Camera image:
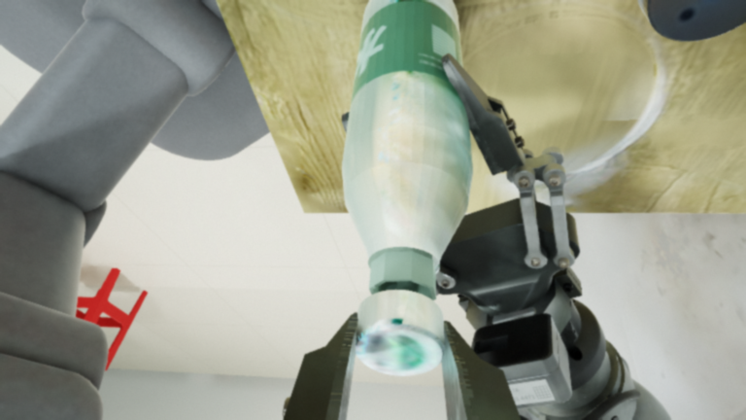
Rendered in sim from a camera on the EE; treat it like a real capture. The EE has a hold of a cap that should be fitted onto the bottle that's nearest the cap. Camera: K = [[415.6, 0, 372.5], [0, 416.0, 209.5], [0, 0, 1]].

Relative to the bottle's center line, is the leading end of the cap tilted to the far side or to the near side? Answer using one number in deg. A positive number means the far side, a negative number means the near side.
13
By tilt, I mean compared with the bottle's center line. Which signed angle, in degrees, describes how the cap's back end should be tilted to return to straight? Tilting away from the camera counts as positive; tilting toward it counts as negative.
+13°
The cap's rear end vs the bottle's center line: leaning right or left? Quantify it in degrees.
0 deg
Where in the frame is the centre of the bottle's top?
[402, 294]
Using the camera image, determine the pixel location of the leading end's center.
[400, 316]
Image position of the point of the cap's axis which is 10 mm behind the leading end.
[399, 341]
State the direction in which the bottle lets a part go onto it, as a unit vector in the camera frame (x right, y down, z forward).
[0.08, -0.80, 0.59]
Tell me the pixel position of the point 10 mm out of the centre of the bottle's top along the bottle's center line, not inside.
[401, 320]
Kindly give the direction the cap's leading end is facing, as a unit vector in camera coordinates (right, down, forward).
[0.08, -0.65, 0.76]
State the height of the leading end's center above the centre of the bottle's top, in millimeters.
9.2 mm
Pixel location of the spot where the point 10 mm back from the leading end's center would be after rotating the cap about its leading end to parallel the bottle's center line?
[398, 344]
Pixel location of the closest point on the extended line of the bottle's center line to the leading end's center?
[401, 318]
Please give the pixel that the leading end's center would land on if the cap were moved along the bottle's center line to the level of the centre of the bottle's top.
[401, 291]
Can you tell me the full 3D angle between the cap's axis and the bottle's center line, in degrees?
13 deg
